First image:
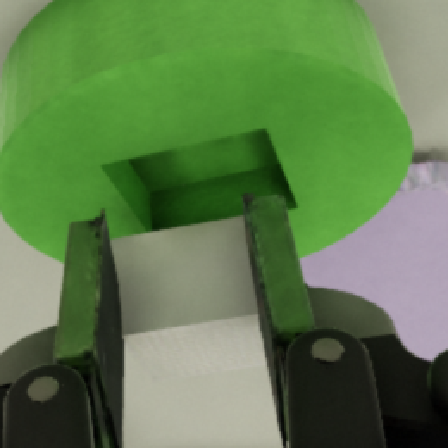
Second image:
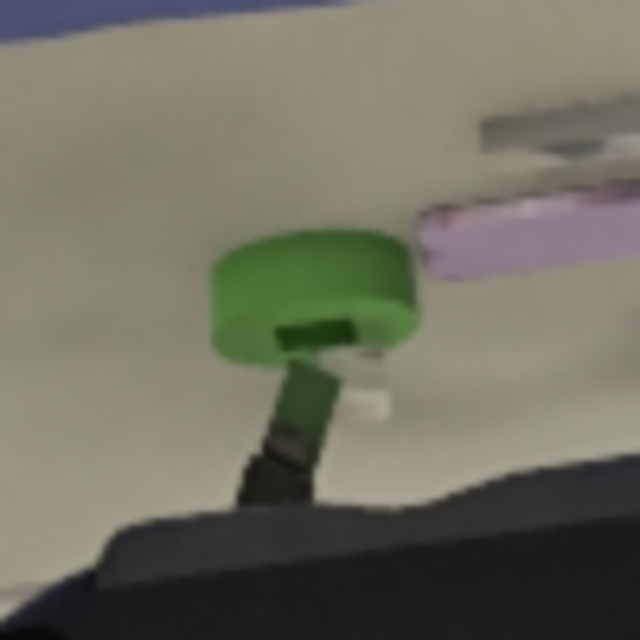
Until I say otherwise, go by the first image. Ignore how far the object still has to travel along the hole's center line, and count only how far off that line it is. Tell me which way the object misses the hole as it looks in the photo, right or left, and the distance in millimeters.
Left, 4.3 millimeters

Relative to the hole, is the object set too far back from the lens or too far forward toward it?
Too far back from the lens, 13.9 mm.

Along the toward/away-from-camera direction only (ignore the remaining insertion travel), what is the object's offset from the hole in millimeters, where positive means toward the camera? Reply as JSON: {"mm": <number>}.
{"mm": -13.9}

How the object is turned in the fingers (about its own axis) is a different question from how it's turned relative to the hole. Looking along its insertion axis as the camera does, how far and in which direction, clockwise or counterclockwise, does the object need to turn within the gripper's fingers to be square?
It needs to turn 7° clockwise in the fingers.

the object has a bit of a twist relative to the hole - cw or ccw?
cw

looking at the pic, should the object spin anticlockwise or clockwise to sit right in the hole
anticlockwise
